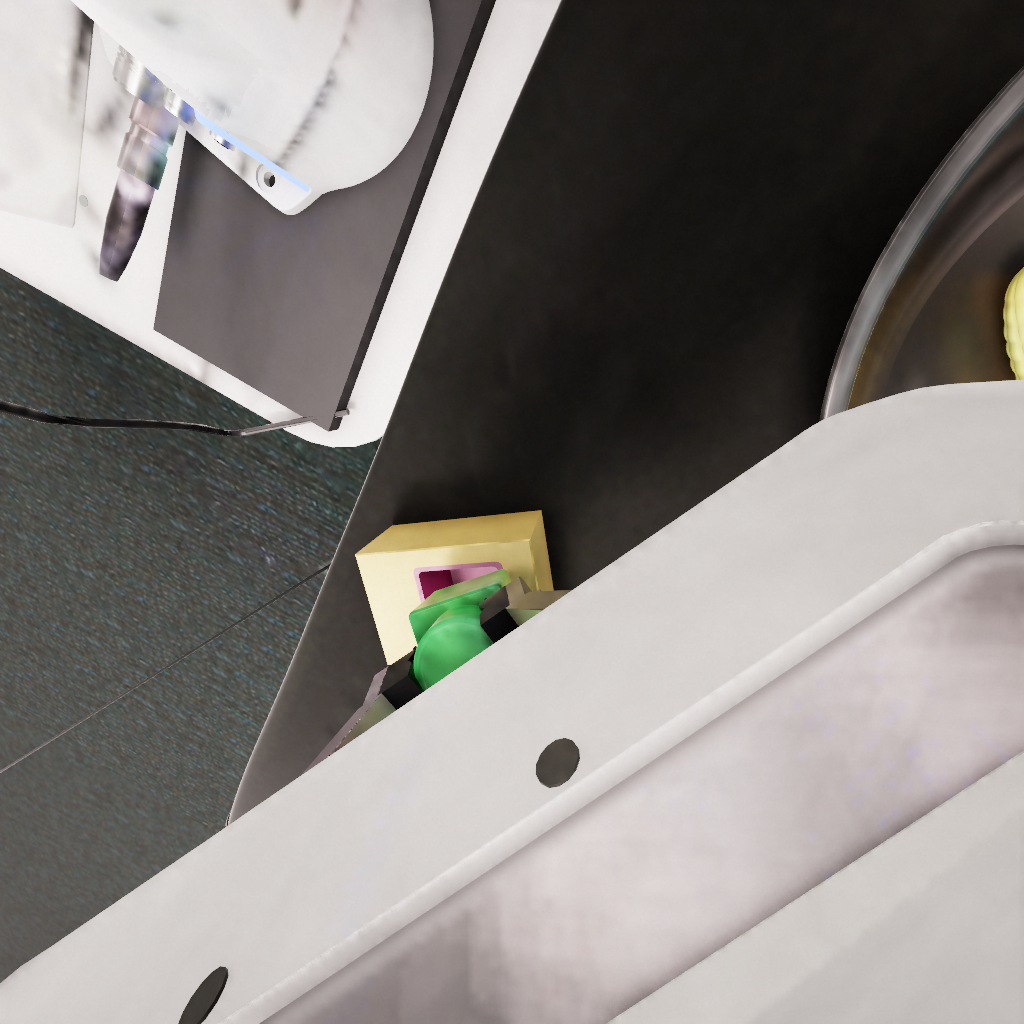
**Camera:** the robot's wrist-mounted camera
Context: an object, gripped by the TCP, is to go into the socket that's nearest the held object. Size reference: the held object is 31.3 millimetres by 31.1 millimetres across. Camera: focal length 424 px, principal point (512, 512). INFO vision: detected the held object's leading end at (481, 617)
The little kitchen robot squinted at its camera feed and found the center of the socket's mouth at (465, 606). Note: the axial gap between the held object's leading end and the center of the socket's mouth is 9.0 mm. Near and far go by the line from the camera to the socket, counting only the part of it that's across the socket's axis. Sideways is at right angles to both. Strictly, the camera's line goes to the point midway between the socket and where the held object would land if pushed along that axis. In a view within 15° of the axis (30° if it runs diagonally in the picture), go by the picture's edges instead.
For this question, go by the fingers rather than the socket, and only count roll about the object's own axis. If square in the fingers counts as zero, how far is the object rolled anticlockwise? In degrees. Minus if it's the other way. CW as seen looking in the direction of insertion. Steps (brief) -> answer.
Across its leading end, its midline runs from (444, 629) to (519, 604)
Square in the fingers, that would run from (449, 639) to (514, 594)
So it's rolled about 16° clockwise
Answer: -16
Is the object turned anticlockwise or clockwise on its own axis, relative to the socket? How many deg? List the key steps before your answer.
Across its leading end, its midline runs from (444, 629) to (519, 604)
Matched to the socket, that would run from (442, 622) to (520, 612)
So it's rolled about 11° anticlockwise
Answer: 11° anticlockwise
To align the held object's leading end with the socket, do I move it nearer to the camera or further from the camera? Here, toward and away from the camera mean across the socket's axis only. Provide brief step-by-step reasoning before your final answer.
Leading end at (481, 617), socket at (465, 606)
Gap along the axis ≈ 9.0 mm
Pushed straight in, it lands at (487, 605)
Its miss has a component of 11.2 px nearer to the camera
Scale that way ≈ 2.03 px/mm
Offset = 11.2 / 2.03 = 5.5 mm
Answer: further
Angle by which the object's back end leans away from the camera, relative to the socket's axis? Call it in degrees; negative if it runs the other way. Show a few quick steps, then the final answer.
Leading end at (481, 617)
50 mm back along its center line: (461, 661)
If it were straight, that would be at (437, 713)
The difference has a component of 49.2 px nearer to the camera
At about 2.77 px/mm, that's 49.2 / 2.77 = 17.8 mm
Its back end leans asin(17.8 / 50) = 21° that way, so its leading end points further from the camera
Answer: -21
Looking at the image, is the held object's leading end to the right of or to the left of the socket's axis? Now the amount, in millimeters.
7.9 mm right
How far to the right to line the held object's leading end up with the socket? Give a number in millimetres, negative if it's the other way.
-7.9
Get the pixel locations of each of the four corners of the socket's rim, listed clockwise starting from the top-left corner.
(417, 572), (497, 566), (511, 641), (435, 643)
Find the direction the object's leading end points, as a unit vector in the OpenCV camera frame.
[0.04, 0.01, 1.00]
